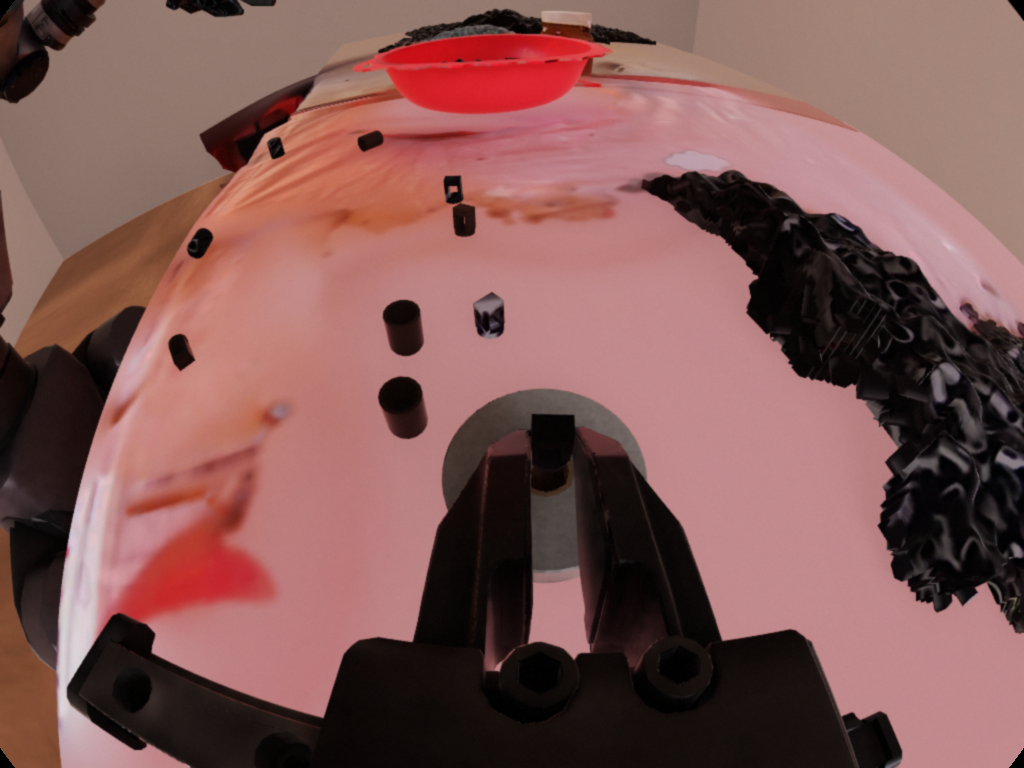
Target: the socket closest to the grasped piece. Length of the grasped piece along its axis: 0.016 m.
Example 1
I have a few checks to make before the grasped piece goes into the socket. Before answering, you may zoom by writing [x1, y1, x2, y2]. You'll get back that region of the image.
[440, 380, 590, 530]
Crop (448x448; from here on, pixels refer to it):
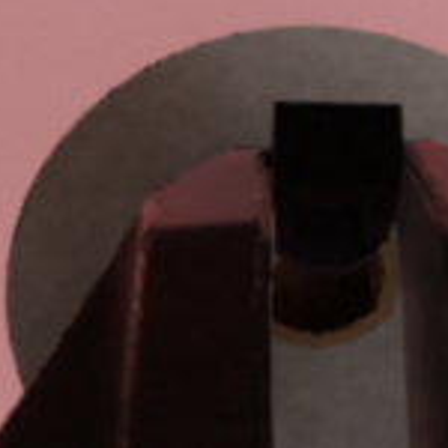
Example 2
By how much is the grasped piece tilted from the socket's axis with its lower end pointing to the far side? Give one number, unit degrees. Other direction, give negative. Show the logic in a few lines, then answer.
If it were straight, the grasped piece would be seen about 29° from end-on
It's seen about 21° from end-on
Its back end leans 29 - 21 = 8° to the near side, so its lower end points to the far side
=> 8
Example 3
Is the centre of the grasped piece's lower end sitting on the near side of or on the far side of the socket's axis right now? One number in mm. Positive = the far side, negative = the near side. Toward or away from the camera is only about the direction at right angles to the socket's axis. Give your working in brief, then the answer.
Lower end at (325, 216), socket at (315, 270)
Gap along the axis ≈ 15.2 mm
Pushed straight in, it lands at (317, 290)
Its miss has a component of 20.3 px to the near side
Scale that way ≈ 9.05 px/mm
Offset = 20.3 / 9.05 = 2.2 mm
=> -2.2
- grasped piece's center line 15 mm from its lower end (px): (337, 149)
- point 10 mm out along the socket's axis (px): (320, 221)
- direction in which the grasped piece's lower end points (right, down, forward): [0.02, 0.49, 0.87]
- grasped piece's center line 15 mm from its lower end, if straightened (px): (335, 123)
